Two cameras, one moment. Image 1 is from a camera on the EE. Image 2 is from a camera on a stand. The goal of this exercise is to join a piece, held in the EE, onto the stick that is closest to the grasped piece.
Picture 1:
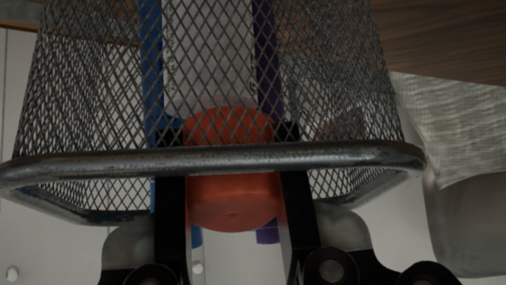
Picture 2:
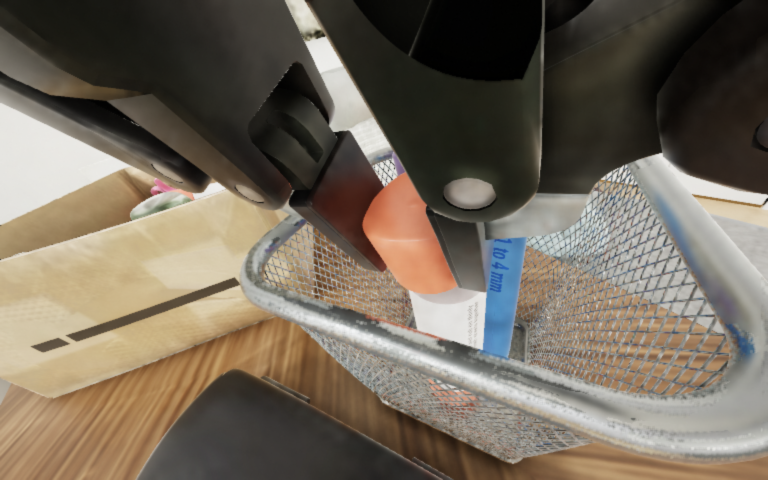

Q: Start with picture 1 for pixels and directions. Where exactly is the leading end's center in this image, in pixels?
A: [227, 133]
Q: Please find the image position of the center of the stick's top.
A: [211, 108]
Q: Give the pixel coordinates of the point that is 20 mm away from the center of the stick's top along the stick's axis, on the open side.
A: [214, 178]
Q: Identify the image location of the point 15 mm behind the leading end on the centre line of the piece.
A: [230, 181]
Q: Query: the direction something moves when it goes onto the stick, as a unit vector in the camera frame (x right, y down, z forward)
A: [-0.06, -0.97, 0.22]
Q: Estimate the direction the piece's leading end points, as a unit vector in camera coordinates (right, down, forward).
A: [-0.08, -0.87, 0.49]
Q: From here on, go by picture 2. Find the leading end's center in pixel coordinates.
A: [430, 254]
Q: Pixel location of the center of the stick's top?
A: [444, 272]
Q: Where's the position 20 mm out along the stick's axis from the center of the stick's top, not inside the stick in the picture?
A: [440, 223]
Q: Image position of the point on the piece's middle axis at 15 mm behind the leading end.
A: [420, 225]
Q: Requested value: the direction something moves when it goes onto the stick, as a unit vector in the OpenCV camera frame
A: [0.21, 0.79, 0.58]
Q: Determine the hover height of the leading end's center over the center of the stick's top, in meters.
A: 0.007
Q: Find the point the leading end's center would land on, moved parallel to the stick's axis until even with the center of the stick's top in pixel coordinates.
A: [432, 270]
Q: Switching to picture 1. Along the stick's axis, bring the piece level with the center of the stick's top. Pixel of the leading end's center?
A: [226, 107]
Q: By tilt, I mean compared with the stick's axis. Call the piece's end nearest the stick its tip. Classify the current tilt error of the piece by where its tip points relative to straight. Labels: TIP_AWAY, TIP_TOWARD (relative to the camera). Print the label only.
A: TIP_AWAY
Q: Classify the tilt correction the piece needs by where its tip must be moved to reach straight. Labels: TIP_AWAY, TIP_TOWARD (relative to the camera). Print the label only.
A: TIP_TOWARD
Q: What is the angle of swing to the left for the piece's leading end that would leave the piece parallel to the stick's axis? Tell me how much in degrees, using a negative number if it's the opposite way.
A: 0
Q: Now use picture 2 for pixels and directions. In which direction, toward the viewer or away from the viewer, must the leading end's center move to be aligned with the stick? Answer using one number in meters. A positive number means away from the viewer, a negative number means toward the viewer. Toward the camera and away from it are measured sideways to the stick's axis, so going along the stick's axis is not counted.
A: -0.001
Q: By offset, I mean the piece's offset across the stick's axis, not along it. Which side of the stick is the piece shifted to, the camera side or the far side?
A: The far side, 1 mm.
